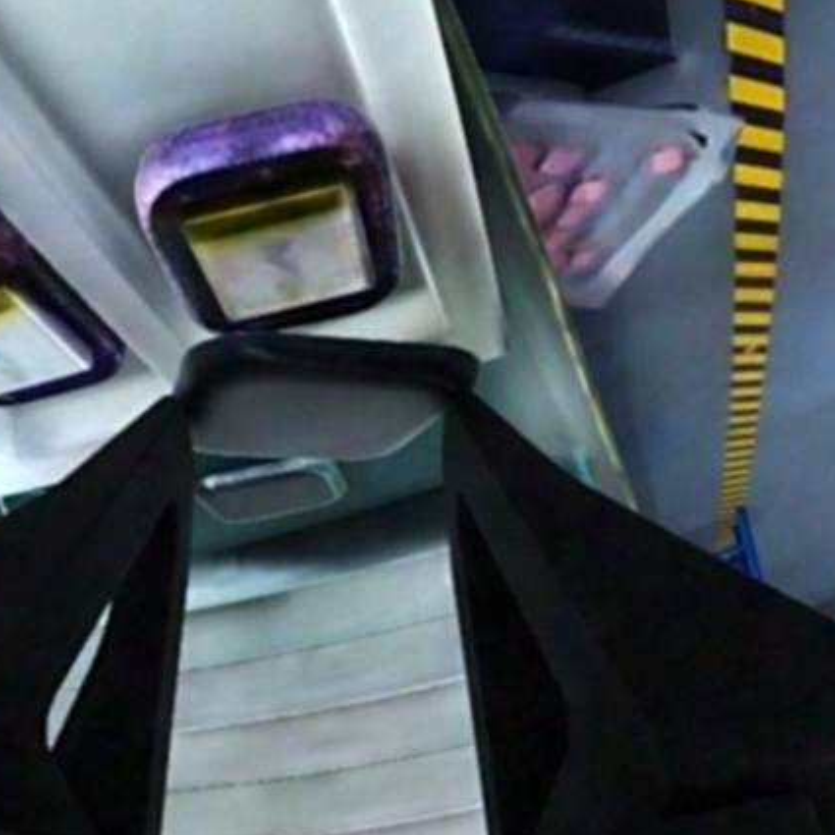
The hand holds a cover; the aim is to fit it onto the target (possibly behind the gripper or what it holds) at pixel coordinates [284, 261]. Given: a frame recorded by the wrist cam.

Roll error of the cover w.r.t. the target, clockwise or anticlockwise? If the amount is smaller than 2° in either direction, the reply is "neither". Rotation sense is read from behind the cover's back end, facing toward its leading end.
clockwise
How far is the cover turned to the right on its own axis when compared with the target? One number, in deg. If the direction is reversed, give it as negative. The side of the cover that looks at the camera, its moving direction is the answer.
24
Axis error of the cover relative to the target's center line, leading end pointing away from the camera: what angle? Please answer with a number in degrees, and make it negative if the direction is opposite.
-10
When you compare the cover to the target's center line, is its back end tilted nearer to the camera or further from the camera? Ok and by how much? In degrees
further, 10°
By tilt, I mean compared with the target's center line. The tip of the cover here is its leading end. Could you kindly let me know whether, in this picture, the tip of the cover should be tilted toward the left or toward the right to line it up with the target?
The tip should be tilted toward the left.
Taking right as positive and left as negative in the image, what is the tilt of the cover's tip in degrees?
8°
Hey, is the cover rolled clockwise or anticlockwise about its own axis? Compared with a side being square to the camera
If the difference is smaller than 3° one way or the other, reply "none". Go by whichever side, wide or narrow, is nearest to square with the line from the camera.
clockwise
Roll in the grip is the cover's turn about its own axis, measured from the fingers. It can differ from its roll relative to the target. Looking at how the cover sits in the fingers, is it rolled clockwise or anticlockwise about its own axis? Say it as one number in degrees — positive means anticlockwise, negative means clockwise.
-16
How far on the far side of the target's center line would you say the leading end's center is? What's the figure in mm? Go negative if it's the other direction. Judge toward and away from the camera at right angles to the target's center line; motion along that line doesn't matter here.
-3.3
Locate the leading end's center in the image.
[310, 398]
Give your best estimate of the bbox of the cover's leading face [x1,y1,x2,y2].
[159, 323, 508, 445]
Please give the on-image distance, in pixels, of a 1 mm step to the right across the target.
6.2
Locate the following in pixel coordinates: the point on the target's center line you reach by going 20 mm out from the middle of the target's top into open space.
[302, 368]
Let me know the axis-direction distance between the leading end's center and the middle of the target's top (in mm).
26.8 mm
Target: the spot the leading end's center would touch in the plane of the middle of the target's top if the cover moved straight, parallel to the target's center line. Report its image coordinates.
[285, 248]
